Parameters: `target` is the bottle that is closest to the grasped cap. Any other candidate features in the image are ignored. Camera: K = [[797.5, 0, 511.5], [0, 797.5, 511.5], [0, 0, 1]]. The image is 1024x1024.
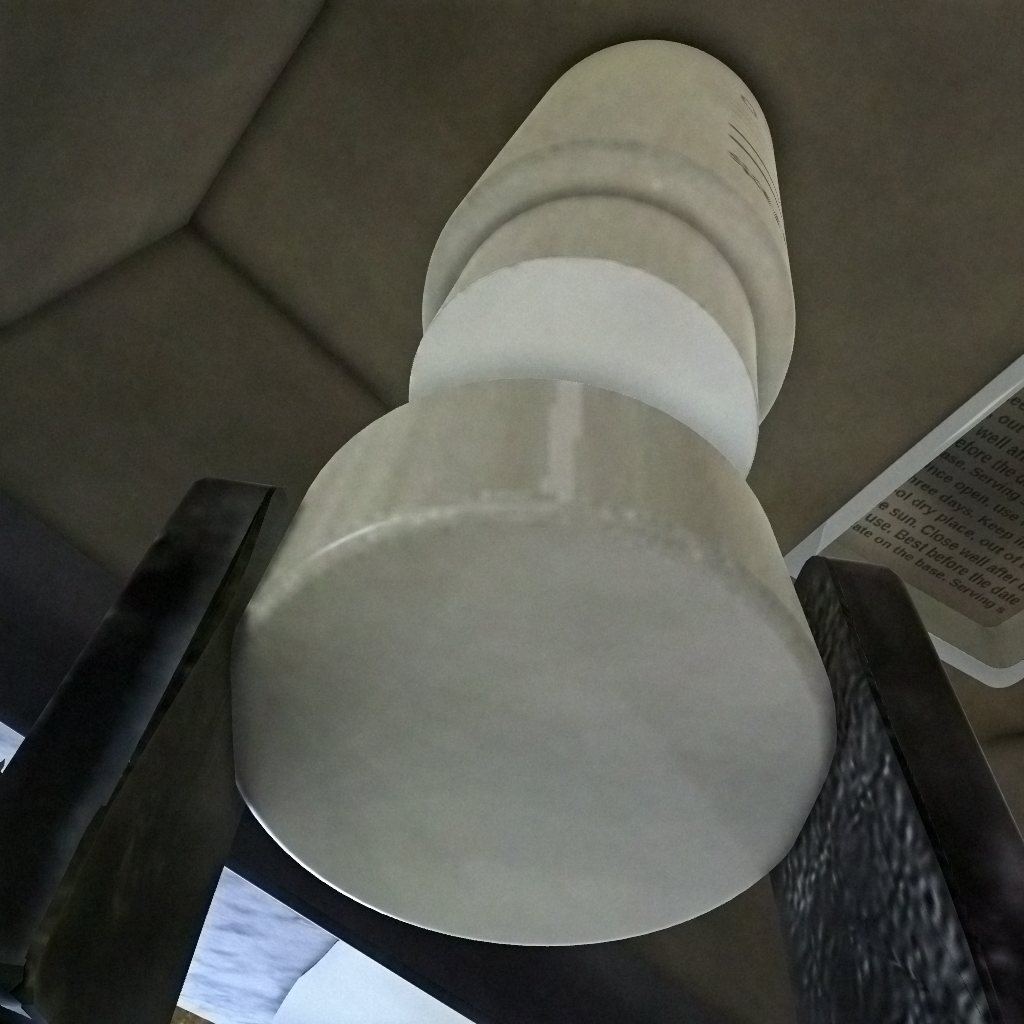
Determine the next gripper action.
Swing the grasped cap's back end 7 degrees left and 8 degrees farther from the camera, pivoting on its leading end. Shift the grasped cap 2.6 mm closer to the camera. Then guide it straight on.
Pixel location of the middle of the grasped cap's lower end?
[531, 610]
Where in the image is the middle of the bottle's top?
[577, 431]
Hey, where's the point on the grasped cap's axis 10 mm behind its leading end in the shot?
[527, 688]
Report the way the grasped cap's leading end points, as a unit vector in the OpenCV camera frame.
[0.05, -0.53, 0.85]
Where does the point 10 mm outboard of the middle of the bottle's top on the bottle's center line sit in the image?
[564, 482]
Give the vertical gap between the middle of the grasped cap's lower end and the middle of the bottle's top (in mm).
26.7
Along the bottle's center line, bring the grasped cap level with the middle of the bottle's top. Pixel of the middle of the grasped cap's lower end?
[574, 449]
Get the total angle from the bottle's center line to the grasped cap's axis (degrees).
11
